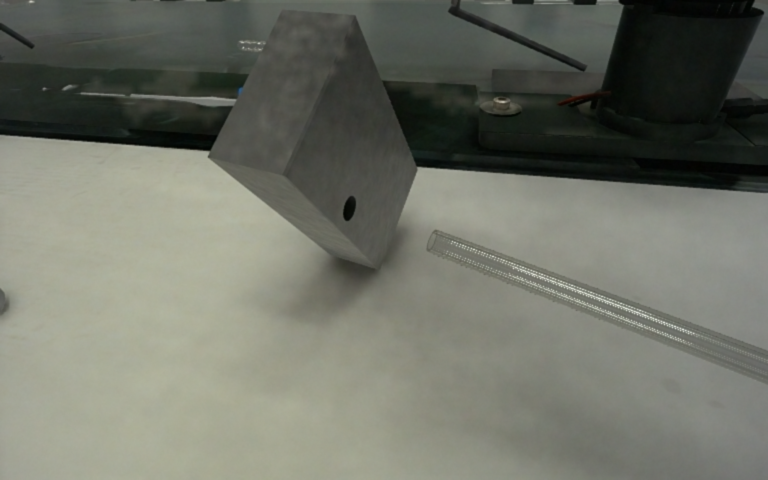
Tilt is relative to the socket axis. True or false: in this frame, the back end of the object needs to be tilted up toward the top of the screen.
True
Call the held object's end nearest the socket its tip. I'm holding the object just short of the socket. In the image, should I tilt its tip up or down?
Down
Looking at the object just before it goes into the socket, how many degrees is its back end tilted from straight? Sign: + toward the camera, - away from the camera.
+2.2°
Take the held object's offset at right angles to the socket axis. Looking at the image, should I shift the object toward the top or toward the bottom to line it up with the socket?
Shift it toward the top of the image.
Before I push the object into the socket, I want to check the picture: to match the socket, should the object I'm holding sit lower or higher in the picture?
higher
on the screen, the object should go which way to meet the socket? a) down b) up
b
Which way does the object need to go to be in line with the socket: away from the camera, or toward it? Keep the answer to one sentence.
It needs to go away from the camera.
